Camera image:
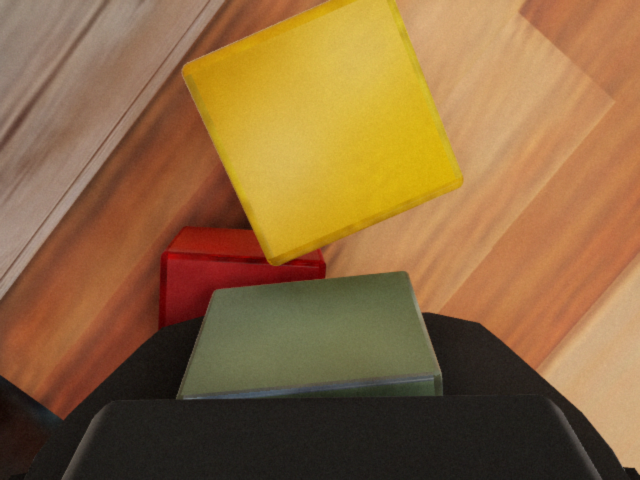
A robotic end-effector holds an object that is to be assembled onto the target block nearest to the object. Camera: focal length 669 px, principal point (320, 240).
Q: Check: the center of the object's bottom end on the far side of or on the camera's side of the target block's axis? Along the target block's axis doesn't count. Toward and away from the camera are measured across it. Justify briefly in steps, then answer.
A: Leading end at (320, 363), target block at (239, 334)
Gap along the axis ≈ 19.8 mm
Pushed straight on, it lands at (313, 324)
Its miss has a component of 9.2 px towards the camera
Scale that way ≈ 5.22 px/mm
Offset = 9.2 / 5.22 = 1.8 mm
Answer: camera's side
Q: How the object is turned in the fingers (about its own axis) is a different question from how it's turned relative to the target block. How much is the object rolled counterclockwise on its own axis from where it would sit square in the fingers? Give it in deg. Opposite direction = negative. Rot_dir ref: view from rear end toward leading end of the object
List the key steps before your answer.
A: Across its leading end, its midline runs from (227, 372) to (414, 354)
Square in the fingers, that would run from (226, 364) to (414, 362)
So it's rolled about 6° counterclockwise
Answer: +6
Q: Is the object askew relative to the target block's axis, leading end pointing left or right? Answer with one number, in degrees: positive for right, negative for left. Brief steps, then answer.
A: Leading end at (320, 363)
10 mm back along its center line: (320, 401)
If it were straight, that would be at (325, 389)
The difference has a component of 4.5 px left
At about 7.09 px/mm, that's 4.5 / 7.09 = 0.6 mm
Its rear end leans asin(0.6 / 10) = 3° that way, so its leading end points right
Answer: +3
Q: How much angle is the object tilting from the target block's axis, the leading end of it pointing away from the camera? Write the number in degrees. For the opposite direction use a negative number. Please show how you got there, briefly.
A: If it were straight, the object would be seen about 21° from end-on
It's seen about 31° from end-on
Its rear end leans 31 - 21 = 10° away from the camera, so its leading end points towards the camera
Answer: -10
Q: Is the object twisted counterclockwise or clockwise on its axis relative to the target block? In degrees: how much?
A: 11° counterclockwise
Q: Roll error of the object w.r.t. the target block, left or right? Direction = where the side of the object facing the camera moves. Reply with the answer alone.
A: left
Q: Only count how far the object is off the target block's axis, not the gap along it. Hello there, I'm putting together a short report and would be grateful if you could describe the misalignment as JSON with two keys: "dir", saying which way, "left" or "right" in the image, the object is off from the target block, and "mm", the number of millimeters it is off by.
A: {"dir": "right", "mm": 13.5}
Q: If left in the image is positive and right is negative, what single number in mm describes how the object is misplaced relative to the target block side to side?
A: -13.5 mm
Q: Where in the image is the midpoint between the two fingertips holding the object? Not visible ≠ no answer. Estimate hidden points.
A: (321, 371)
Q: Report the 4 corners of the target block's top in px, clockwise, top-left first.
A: (159, 251), (327, 261), (315, 413), (154, 406)
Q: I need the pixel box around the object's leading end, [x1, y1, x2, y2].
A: [212, 268, 419, 448]
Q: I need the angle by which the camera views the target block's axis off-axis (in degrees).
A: 19
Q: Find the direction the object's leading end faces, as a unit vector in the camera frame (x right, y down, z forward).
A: [0.00, -0.36, 0.93]
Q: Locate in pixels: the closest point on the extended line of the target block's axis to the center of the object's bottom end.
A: (233, 376)
